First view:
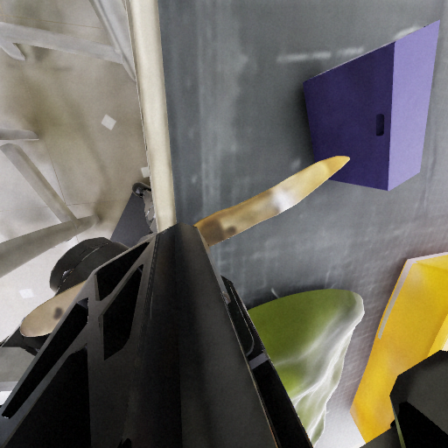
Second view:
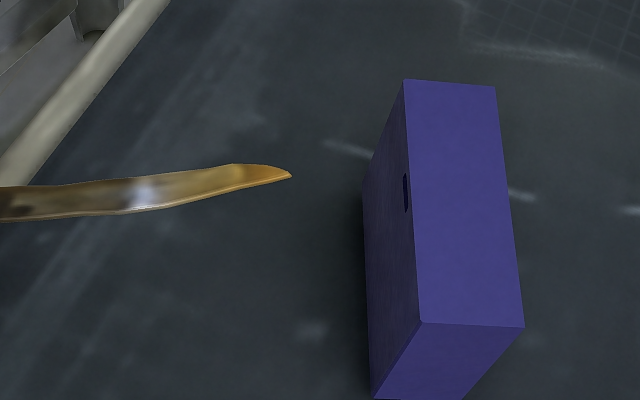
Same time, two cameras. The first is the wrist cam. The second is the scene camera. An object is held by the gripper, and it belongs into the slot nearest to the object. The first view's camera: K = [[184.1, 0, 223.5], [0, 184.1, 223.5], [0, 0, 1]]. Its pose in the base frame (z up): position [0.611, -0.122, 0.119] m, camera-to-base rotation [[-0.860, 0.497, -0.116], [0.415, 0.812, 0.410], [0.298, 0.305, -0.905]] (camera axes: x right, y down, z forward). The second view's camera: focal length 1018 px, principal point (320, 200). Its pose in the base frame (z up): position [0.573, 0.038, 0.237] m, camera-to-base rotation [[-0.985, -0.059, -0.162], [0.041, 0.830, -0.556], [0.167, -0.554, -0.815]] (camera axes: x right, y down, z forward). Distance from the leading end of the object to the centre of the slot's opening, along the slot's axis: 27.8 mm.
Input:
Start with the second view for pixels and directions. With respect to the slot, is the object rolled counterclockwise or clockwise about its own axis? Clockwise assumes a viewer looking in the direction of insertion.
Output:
Counterclockwise
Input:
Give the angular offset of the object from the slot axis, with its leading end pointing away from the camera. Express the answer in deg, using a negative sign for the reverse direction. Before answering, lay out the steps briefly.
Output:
If it were straight, the object would be seen about 83° from end-on
It's seen about 89° from end-on
Its back end leans 89 - 83 = 6° farther from the camera, so its leading end points closer to the camera
Answer: -6
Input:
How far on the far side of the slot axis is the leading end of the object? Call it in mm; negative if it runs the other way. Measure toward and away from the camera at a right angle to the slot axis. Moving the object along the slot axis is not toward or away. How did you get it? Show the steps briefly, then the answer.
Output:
The second view: leading end at (291, 173), slot at (405, 192)
The first view: leading end at (350, 157), slot at (380, 125)
Let g be the gap along the axis, d the offset away from the second view's camera, and s the offset downward in the second view
s ≈ -2.4 mm
In the second view it looks 25.0 mm out along the axis: 0.97 g + 0.24 d = 25.0
In the first view it looks 5.6 mm across the axis (down is positive): -0.83 d + 0.55 s = 5.6
Solving: g = 27.8 mm, d = -8.3 mm
Answer: -8.3
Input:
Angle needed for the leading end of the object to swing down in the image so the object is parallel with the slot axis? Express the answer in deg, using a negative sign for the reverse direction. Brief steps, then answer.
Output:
Leading end at (291, 173)
50 mm back along its center line: (61, 188)
If it were straight, that would be at (57, 155)
The difference has a component of 32.5 px down in the image
At about 4.67 px/mm, that's 32.5 / 4.67 = 7.0 mm
Its back end leans asin(7.0 / 50) = 8° that way, so its leading end points up in the image
Answer: 8
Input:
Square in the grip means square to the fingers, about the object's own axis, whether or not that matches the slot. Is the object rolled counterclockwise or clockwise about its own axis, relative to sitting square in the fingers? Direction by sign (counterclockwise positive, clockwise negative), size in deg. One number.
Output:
17
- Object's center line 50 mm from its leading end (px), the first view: (243, 213)
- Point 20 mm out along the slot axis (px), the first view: (346, 143)
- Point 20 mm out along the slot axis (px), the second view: (320, 186)
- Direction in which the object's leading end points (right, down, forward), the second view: [1.00, -0.07, 0.04]
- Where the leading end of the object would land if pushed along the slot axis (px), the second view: (415, 182)
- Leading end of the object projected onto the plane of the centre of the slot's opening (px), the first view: (400, 128)
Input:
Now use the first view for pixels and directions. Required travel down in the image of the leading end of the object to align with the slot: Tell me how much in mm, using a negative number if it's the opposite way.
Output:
-5.8
